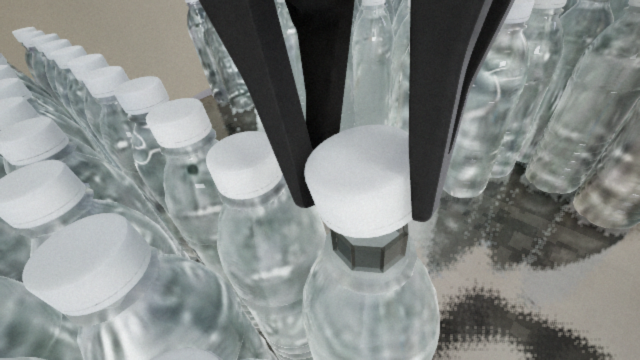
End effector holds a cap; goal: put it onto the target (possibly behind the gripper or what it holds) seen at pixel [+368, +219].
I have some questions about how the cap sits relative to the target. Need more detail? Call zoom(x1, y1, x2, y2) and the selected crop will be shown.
zoom(280, 110, 460, 290)
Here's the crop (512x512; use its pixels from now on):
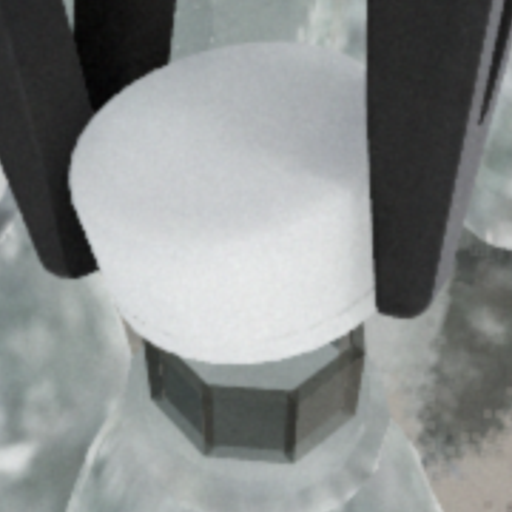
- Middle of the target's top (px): (252, 310)
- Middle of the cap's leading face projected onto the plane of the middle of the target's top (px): (252, 306)
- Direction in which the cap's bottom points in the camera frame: [0.29, 0.73, 0.62]
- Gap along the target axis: 8.8 mm
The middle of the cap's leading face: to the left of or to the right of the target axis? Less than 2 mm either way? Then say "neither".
neither
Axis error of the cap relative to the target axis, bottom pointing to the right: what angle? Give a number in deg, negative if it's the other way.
11
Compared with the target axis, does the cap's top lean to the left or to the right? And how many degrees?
11° left
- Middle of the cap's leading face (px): (252, 245)
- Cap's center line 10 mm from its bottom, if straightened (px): (253, 163)
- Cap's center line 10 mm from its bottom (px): (231, 165)
